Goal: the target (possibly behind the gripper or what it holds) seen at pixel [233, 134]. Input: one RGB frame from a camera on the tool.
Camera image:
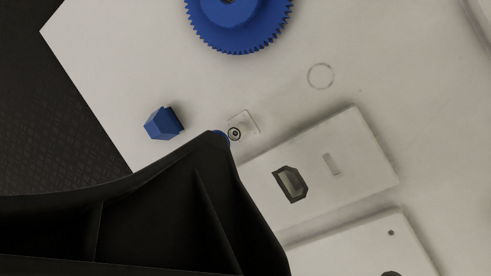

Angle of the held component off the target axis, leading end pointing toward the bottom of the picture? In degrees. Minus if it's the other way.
-2.3
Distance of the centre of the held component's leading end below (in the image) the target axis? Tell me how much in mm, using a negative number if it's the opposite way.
-1.2
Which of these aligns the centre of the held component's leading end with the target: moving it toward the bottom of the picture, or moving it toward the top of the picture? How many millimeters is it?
down, 1.2 mm
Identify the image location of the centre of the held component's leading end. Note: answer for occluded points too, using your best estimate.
(218, 142)
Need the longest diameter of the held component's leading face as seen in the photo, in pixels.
27 px
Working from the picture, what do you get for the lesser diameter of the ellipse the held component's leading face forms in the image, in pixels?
22 px
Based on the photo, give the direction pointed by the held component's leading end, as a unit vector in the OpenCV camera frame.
[0.40, -0.31, 0.86]
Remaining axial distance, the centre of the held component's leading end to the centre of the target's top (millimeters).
20.8 mm
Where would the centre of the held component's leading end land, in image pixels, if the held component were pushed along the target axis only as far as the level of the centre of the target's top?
(232, 132)
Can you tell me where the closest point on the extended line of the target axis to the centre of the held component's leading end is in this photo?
(220, 144)
